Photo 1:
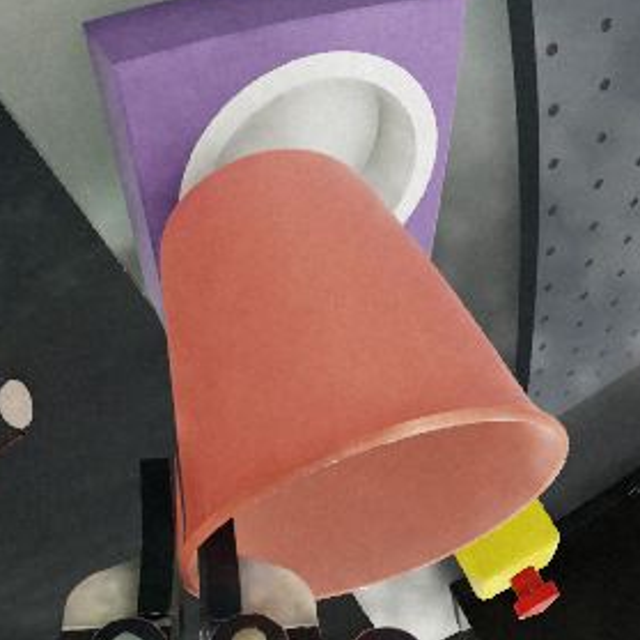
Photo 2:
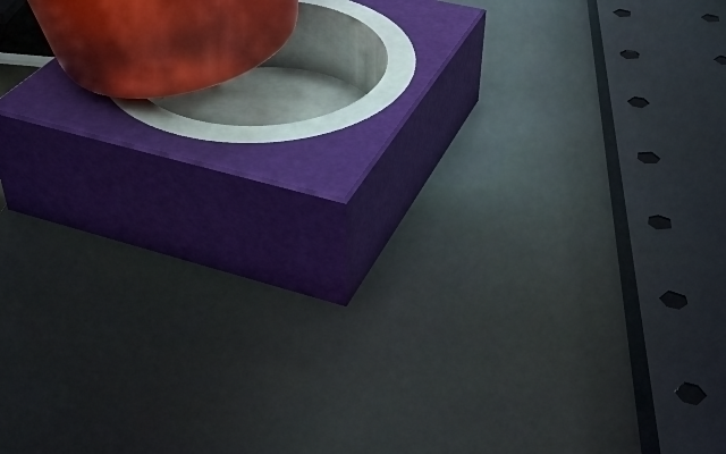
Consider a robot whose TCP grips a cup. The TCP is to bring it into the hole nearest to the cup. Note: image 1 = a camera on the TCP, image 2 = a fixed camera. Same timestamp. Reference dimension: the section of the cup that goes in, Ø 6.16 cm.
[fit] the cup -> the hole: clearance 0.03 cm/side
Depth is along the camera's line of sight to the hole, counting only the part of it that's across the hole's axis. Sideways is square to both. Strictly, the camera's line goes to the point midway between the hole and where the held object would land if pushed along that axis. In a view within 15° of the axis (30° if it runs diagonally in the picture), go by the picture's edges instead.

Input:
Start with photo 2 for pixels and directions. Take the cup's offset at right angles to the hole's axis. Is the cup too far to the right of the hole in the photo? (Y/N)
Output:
N
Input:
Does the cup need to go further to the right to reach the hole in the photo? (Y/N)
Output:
Y
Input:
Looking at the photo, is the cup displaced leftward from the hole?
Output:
Yes
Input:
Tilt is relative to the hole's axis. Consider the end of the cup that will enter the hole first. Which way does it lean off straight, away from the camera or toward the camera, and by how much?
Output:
Toward the camera, 2°
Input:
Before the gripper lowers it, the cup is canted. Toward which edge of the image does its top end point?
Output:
Left
